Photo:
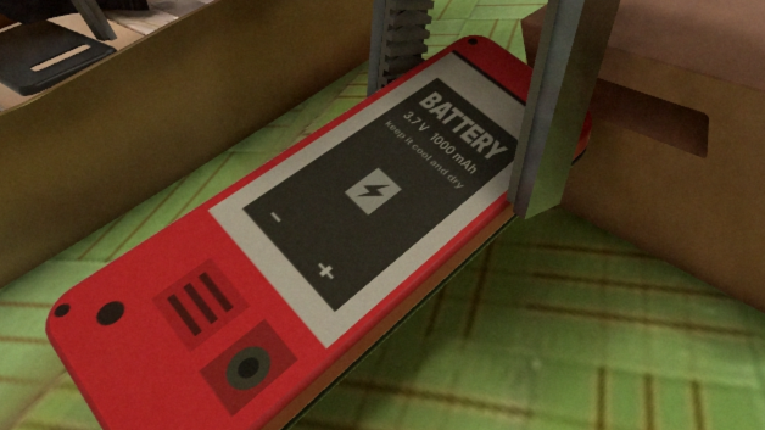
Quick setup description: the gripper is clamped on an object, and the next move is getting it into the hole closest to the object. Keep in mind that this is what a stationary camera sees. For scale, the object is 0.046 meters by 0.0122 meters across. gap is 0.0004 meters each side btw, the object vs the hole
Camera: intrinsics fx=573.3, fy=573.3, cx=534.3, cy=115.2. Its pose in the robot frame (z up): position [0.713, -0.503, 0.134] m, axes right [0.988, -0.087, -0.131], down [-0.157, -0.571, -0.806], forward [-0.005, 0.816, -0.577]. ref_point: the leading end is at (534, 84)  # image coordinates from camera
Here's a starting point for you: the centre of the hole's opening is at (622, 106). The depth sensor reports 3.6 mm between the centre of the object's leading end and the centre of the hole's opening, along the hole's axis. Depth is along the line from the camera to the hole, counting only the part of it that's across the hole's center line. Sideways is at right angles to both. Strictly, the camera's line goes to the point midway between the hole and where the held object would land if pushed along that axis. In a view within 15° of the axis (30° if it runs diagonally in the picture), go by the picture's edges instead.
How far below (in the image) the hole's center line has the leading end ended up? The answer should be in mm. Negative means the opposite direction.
-19
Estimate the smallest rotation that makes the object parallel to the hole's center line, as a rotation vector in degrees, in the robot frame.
[-2, 2, 1]
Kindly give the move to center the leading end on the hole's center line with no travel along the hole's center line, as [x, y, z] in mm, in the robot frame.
[18.0, -19.1, -0.2]
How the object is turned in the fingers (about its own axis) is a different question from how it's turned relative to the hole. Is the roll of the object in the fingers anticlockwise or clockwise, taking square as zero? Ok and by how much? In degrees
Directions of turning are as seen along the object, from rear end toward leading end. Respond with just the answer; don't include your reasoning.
Clockwise, 14°
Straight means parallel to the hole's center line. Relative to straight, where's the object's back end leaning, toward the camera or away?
It's leaning away from the camera.
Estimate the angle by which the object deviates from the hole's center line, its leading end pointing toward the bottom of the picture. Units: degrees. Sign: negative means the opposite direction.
-1
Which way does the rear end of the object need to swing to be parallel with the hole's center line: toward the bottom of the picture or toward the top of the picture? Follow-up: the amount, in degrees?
Up, 1°
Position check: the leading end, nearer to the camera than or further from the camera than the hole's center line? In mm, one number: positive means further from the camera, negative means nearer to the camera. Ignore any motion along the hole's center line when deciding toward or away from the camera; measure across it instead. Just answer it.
18
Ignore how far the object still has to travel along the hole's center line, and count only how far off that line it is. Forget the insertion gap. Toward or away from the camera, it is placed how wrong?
Too far away from the camera
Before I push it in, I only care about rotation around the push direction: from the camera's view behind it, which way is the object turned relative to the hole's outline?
Clockwise
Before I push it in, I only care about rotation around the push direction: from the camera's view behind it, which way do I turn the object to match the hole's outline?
Counterclockwise
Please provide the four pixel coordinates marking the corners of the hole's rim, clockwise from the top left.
(548, 61), (709, 114), (706, 159), (553, 100)
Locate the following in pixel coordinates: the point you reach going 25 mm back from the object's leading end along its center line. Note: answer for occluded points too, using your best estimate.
(468, 135)
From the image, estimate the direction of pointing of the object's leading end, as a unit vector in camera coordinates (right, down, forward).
[0.66, -0.54, 0.52]
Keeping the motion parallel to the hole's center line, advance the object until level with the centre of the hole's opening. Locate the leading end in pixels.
(543, 78)
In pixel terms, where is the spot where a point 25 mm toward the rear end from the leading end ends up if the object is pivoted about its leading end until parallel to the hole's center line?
(468, 131)
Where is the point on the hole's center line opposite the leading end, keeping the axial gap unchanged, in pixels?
(613, 114)
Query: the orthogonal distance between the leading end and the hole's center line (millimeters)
26 mm
